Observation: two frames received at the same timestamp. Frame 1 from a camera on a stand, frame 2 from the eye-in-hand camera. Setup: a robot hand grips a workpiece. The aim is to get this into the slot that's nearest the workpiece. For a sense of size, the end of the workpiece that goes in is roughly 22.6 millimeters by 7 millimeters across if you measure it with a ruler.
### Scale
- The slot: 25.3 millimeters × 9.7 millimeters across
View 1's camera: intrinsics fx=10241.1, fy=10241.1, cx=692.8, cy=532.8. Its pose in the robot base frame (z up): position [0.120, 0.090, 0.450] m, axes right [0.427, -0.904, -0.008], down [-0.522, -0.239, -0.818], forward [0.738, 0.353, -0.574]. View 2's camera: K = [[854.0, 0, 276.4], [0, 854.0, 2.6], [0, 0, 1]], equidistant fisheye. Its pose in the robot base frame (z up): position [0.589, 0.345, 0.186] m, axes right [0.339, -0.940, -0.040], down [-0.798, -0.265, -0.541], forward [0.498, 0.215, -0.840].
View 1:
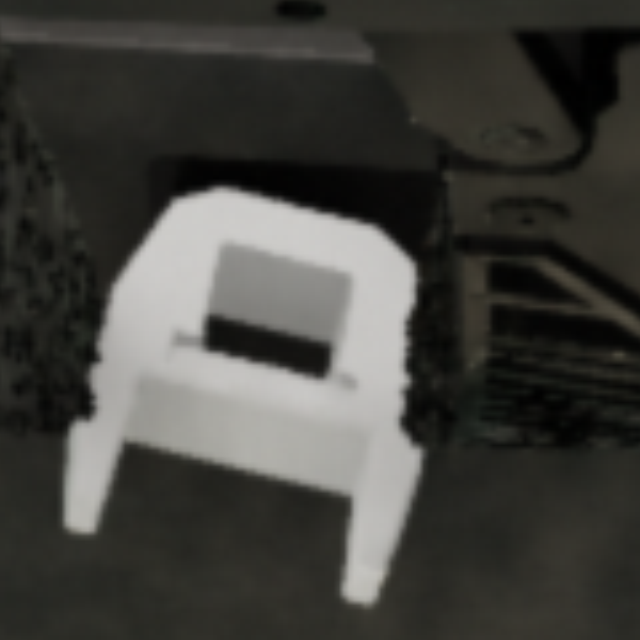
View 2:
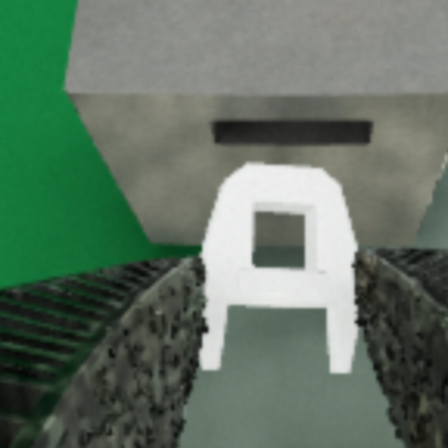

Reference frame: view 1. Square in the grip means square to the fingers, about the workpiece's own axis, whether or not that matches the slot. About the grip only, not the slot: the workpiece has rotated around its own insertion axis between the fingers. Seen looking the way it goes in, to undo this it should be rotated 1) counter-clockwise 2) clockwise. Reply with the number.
1

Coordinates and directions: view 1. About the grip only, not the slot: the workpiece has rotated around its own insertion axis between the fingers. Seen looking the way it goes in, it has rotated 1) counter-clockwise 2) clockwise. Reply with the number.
2

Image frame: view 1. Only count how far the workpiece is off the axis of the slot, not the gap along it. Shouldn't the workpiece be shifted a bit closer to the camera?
No

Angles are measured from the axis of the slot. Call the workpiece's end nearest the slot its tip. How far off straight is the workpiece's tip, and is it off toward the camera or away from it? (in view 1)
7°, toward the camera

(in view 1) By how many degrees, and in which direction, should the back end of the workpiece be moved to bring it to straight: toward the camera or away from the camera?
7°, toward the camera

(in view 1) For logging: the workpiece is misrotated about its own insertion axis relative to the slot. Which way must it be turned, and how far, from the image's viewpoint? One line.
counterclockwise 15 degrees

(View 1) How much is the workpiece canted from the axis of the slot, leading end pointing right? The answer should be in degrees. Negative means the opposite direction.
-2

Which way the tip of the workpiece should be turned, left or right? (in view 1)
It should be turned to the right.
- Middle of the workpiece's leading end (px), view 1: (290, 238)
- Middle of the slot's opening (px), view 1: (330, 223)
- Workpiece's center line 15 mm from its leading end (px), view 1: (259, 384)
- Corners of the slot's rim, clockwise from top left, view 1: (146, 153), (512, 175), (514, 293), (150, 271)
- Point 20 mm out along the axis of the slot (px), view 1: (288, 387)
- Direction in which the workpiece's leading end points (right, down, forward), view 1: [0.11, -0.67, 0.73]
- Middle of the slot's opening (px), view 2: (291, 132)
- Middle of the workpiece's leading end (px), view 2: (280, 170)
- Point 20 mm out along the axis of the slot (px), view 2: (290, 255)
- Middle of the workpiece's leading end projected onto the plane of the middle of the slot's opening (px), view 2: (281, 122)
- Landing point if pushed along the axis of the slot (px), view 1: (307, 175)
